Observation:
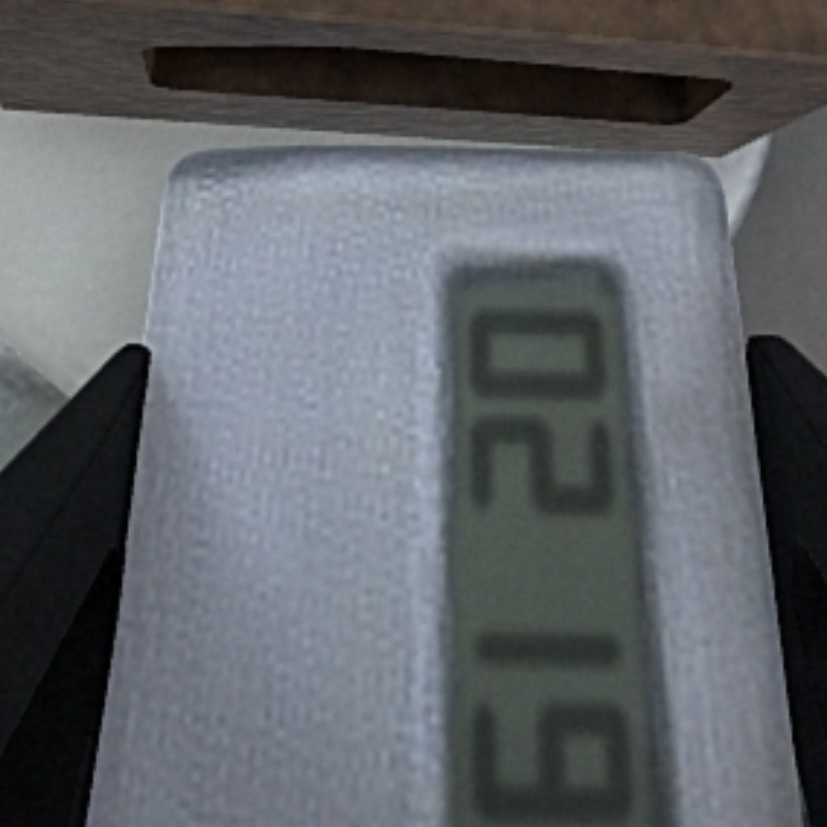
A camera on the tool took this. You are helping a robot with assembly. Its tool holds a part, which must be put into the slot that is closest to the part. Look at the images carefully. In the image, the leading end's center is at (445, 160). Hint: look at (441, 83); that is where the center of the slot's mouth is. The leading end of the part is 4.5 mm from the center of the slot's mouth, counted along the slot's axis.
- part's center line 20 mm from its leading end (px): (444, 397)
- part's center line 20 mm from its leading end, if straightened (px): (444, 397)

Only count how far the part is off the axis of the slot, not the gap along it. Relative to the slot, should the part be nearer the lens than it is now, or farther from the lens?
Nearer

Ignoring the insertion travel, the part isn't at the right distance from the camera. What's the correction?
Bring it closer to the camera.

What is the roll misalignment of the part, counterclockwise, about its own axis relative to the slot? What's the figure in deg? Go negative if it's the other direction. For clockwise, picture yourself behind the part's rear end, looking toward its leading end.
12
